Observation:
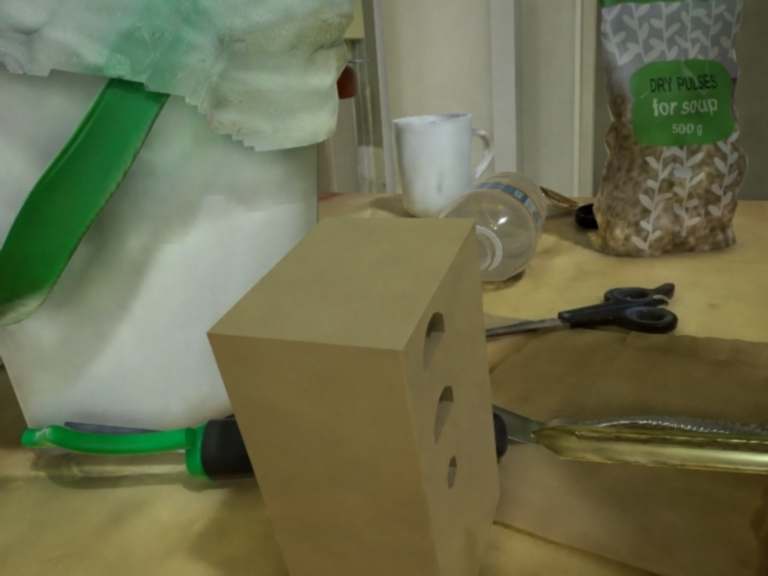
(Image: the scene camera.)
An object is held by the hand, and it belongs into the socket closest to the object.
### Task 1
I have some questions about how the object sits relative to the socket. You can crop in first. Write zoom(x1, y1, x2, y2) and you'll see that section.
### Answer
zoom(370, 206, 740, 576)
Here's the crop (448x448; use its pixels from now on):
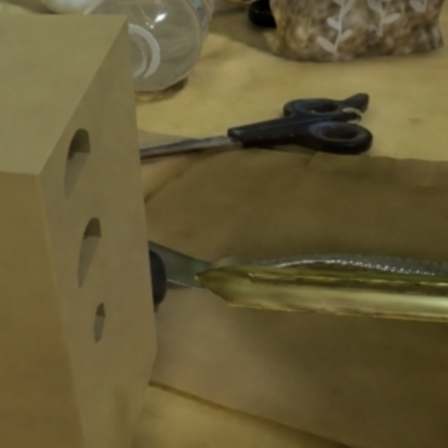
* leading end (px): [195, 276]
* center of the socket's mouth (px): [88, 245]
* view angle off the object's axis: 79.7°
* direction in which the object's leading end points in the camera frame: [-0.92, -0.01, 0.40]
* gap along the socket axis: 19.8 mm
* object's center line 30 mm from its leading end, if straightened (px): [379, 300]
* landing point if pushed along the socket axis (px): [89, 262]
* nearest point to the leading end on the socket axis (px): [195, 258]
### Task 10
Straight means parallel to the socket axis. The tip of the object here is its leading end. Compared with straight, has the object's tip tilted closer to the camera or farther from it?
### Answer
Farther from the camera.
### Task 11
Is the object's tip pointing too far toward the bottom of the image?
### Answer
Yes
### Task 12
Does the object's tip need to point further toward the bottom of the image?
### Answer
No
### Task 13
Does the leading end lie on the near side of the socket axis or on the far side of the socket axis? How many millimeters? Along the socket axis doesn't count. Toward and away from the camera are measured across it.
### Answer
far side, 1.5 mm
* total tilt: 2.7°
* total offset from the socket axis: 3.5 mm
